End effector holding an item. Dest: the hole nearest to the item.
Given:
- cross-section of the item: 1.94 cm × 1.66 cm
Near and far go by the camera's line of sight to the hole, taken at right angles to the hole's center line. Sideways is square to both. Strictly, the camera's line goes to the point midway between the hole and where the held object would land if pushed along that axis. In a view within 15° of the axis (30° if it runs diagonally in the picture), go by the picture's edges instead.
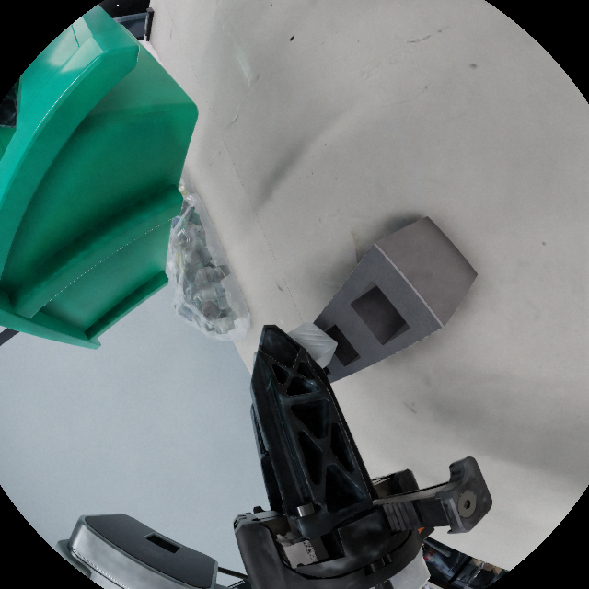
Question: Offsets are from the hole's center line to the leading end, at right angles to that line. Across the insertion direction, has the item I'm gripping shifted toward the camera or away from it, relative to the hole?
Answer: It has shifted away from the camera.
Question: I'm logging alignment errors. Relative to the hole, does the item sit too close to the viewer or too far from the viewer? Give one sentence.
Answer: It sits too far from the viewer.
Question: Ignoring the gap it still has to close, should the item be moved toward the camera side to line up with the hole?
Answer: Yes
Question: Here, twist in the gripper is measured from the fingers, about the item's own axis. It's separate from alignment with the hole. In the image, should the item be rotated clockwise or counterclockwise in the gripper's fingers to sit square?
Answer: clockwise
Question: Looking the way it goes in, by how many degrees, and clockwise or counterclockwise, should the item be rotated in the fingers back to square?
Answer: It should be rotated 6° clockwise back to square.
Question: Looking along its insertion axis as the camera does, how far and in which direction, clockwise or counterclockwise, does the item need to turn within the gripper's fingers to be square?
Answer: It needs to turn 6° clockwise in the fingers.
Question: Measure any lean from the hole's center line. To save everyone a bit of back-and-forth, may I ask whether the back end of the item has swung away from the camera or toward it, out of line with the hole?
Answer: Toward
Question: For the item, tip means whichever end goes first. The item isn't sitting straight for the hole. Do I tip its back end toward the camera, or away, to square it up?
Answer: Away
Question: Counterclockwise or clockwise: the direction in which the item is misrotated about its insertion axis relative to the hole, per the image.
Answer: counterclockwise
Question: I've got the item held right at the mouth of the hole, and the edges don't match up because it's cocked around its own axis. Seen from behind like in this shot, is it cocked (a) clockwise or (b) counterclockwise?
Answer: b
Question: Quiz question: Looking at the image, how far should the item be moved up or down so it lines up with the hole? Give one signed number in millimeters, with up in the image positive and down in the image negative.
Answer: -7.3 mm
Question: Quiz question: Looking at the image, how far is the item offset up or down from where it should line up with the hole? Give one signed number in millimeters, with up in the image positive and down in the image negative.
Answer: +7.3 mm
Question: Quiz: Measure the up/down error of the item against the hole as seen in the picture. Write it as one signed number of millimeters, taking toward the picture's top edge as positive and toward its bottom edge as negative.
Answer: +7.3 mm
